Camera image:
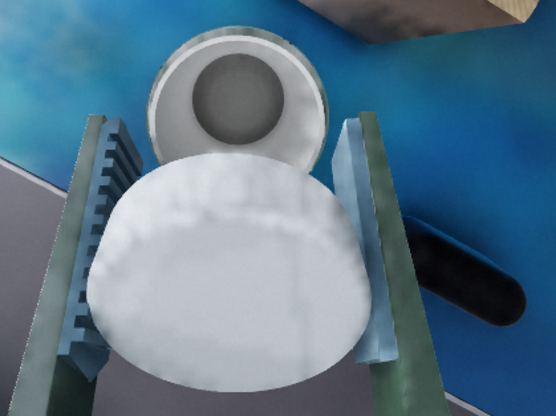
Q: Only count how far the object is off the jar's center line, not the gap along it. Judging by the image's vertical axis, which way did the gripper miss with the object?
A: Down

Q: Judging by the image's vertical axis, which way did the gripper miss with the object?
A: Down

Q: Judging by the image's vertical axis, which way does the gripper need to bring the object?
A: Up

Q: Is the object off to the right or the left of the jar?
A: It's off to the left.

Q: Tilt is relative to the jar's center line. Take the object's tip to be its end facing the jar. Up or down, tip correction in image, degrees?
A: Down 26°
